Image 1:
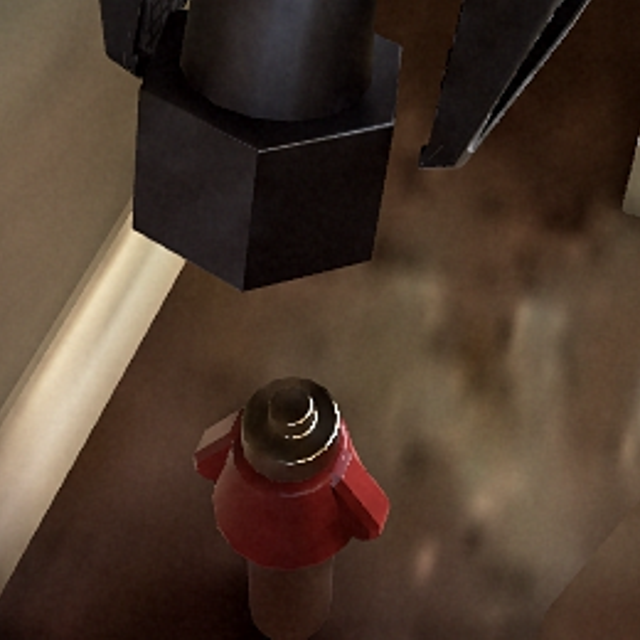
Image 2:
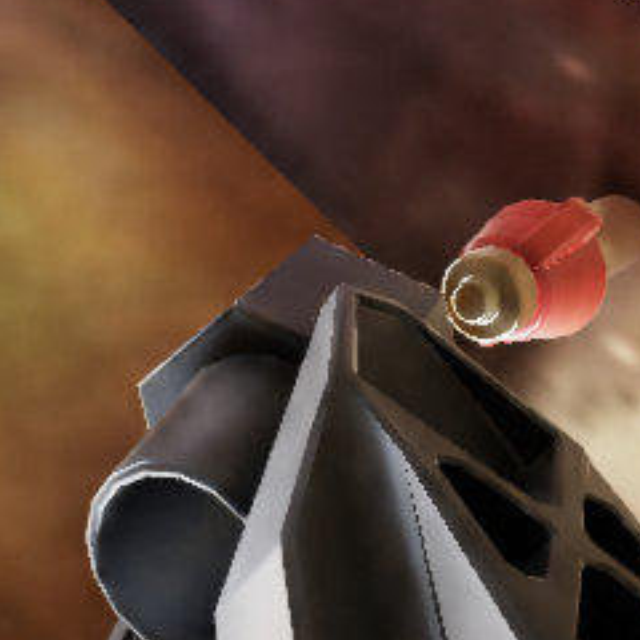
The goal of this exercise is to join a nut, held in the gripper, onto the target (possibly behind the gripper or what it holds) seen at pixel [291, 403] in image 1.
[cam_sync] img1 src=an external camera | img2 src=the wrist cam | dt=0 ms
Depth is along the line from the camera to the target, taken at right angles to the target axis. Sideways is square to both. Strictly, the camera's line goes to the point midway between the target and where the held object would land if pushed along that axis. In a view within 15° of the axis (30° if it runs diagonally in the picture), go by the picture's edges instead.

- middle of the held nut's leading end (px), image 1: (261, 204)
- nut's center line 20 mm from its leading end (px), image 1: (281, 26)
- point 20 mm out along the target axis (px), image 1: (291, 299)
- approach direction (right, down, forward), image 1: [-0.10, 0.70, 0.71]
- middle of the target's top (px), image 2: (468, 304)
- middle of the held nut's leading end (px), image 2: (346, 365)
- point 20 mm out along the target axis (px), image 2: (380, 348)
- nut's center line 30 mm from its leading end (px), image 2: (179, 567)
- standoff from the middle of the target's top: 31.8 mm
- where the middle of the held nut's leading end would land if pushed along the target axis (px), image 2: (495, 290)
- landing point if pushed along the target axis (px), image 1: (265, 381)
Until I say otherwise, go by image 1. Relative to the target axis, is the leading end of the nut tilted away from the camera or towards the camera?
towards
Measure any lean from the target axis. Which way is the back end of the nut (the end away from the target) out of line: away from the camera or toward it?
Away from the camera
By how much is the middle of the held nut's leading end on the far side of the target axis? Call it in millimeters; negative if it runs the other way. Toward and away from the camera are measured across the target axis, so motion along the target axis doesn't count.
2.9
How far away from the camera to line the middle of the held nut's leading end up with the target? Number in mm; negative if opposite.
-2.9
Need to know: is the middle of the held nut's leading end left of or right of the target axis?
left
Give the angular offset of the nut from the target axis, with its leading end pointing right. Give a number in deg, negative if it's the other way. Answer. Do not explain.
-5.7
